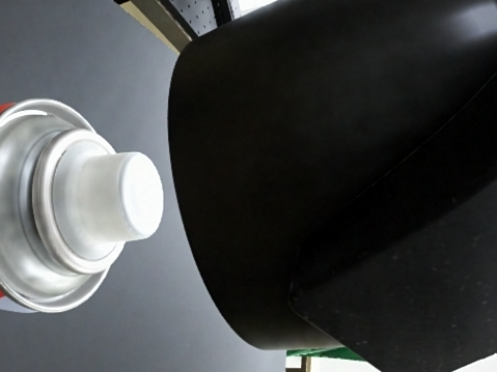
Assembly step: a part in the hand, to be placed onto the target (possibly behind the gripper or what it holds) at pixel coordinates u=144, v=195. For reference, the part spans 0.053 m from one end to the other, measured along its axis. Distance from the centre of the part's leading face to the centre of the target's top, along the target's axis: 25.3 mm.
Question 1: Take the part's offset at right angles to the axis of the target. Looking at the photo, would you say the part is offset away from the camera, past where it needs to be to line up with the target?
No

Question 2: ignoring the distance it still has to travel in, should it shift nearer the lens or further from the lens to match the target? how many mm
further from the lens, 4.7 mm

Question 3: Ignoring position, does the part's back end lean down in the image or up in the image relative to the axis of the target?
Up

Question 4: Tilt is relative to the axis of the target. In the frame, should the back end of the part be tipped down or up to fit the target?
down

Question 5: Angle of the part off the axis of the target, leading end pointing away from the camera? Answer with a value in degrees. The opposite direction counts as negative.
10

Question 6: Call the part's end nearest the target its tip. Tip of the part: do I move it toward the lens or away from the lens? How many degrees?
Toward the lens, 10°

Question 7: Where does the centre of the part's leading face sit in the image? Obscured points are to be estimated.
[264, 186]

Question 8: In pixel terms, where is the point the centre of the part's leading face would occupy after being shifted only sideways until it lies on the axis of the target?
[269, 181]

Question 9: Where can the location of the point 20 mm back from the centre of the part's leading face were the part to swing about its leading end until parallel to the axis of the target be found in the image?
[385, 173]

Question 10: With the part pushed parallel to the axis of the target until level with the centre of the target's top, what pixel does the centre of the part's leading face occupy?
[133, 200]

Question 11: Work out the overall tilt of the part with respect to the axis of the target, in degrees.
12°

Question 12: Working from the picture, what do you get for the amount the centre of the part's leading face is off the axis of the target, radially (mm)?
4.7 mm
